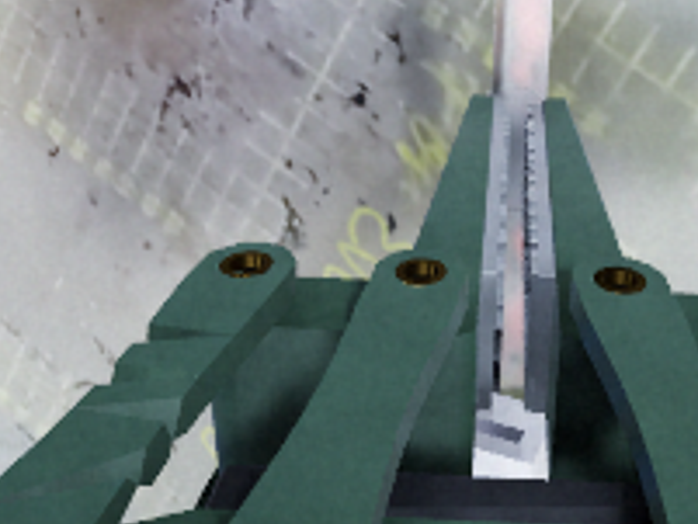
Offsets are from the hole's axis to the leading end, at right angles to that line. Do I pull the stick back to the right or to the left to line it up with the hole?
left

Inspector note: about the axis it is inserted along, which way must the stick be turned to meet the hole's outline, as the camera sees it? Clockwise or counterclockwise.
clockwise

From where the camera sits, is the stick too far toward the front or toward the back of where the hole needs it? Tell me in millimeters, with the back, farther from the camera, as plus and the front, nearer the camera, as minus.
-4.4 mm
